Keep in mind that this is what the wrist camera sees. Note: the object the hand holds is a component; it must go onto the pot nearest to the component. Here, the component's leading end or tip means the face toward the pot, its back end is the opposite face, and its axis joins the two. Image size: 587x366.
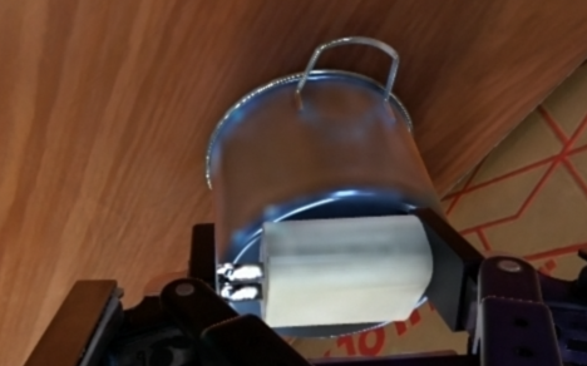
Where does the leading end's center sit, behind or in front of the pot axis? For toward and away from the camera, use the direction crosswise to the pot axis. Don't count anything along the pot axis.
in front

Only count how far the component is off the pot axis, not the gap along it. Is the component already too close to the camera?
Yes

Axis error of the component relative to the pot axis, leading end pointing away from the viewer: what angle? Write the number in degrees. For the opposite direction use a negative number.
-6

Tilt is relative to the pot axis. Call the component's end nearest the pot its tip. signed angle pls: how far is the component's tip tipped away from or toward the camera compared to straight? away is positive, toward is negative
-6°

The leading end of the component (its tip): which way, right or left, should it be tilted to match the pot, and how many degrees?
Left, 2°

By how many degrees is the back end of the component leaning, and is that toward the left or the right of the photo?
2°, toward the left.

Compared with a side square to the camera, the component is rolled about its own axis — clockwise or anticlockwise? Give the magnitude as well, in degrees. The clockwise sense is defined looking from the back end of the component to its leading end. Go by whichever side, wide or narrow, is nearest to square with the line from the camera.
clockwise, 15°
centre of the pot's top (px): (338, 281)
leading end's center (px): (330, 243)
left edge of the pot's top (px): (228, 304)
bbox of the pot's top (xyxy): [224, 200, 455, 340]
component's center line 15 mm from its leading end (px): (338, 282)
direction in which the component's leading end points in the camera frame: [-0.04, -0.80, 0.60]
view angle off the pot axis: 55°
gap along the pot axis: 0.31 cm
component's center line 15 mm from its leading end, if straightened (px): (339, 279)
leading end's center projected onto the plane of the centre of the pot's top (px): (328, 236)
